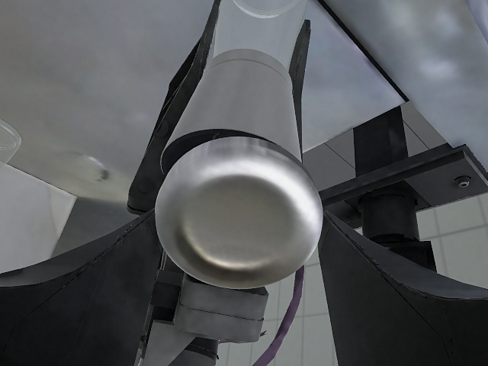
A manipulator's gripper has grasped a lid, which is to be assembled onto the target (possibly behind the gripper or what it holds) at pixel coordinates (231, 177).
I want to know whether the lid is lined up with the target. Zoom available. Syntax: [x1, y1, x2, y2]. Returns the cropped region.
[130, 40, 410, 320]
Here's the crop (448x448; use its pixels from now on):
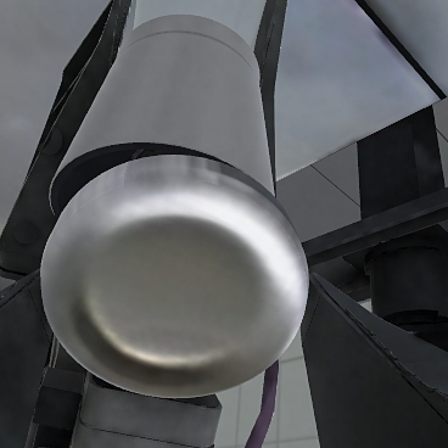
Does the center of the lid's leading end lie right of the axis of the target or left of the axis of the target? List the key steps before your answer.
Leading end at (175, 273), target at (162, 220)
Gap along the axis ≈ 16.1 mm
Pushed straight on, it lands at (183, 222)
Its miss has a component of 20.5 px right
Scale that way ≈ 3.69 px/mm
Offset = 20.5 / 3.69 = 5.6 mm
=> right
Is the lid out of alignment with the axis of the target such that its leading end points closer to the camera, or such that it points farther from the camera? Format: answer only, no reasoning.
farther
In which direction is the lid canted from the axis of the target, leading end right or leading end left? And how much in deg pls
2 degrees left
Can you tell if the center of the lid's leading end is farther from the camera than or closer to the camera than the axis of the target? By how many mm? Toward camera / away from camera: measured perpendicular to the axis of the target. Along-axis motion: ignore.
0.8 mm closer
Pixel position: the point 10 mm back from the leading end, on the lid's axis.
(173, 296)
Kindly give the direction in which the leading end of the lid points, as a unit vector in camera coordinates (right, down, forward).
[0.02, -0.47, 0.88]
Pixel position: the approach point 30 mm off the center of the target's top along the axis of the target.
(144, 321)
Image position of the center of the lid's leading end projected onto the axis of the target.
(153, 271)
